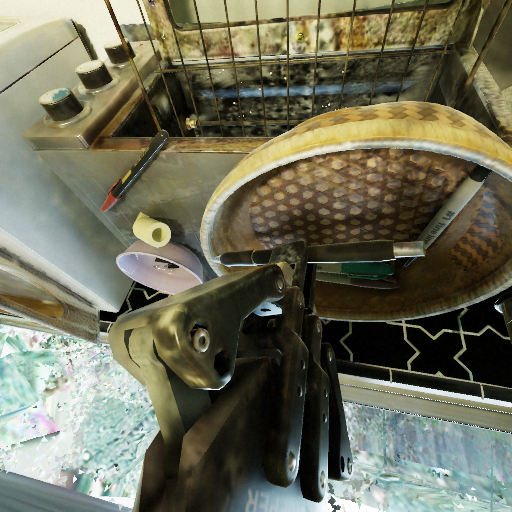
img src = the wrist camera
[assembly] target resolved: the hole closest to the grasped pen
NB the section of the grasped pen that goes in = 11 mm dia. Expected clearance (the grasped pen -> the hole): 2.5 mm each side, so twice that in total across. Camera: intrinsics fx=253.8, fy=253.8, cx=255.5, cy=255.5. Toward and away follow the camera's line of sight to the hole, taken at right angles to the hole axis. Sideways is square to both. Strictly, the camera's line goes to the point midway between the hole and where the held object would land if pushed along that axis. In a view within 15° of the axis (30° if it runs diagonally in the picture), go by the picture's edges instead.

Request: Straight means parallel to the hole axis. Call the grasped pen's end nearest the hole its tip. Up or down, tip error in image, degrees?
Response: Down 18°

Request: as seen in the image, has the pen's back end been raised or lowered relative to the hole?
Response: it's been raised.
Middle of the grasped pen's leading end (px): (211, 259)
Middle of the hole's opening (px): (159, 235)
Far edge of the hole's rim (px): (165, 237)
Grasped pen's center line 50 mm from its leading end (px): (259, 257)
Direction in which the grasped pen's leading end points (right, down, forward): [-0.76, 0.04, 0.65]
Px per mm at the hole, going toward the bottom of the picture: 0.9
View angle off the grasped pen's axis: 40°
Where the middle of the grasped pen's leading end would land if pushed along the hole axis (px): (158, 235)
